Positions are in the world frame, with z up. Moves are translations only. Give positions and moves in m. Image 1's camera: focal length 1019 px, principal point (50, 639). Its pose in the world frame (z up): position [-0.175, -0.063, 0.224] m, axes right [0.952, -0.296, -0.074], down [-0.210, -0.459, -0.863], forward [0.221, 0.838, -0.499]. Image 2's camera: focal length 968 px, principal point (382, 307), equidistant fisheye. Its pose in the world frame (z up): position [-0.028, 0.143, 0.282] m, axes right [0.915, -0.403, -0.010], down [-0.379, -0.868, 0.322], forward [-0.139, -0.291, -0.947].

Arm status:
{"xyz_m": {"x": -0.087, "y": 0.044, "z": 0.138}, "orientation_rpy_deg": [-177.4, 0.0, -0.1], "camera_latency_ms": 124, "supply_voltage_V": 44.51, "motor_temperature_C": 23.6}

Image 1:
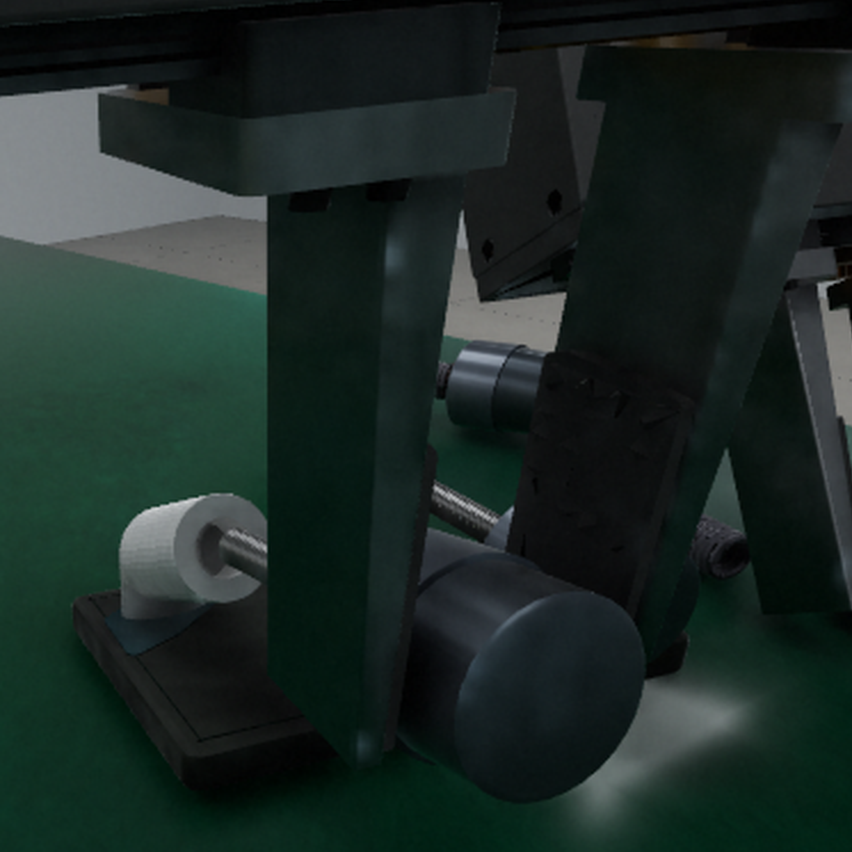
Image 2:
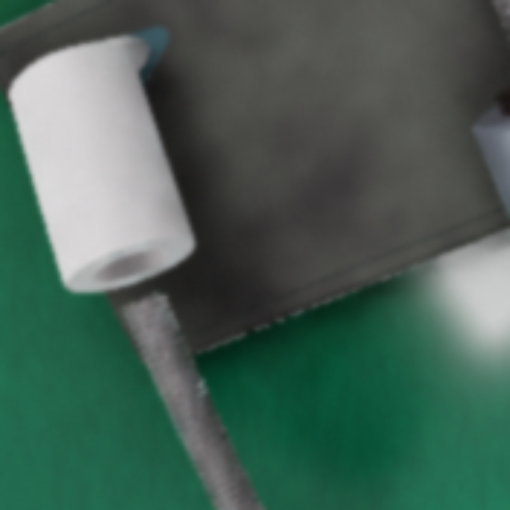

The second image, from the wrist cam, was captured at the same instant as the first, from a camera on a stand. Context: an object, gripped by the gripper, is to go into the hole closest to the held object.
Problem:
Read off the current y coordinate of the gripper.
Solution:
0.044 m
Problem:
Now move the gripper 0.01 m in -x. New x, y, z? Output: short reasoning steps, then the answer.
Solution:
Now at {"x": -0.087, "y": 0.044, "z": 0.138}
Move by {"x": -0.010, "y": 0.000, "z": 0.000}
x: -0.087 - 0.010 = -0.097
y: 0.044 + 0.000 = 0.044
z: 0.138 + 0.000 = 0.138
So: {"x": -0.097, "y": 0.044, "z": 0.138}
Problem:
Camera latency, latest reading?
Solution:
124 ms
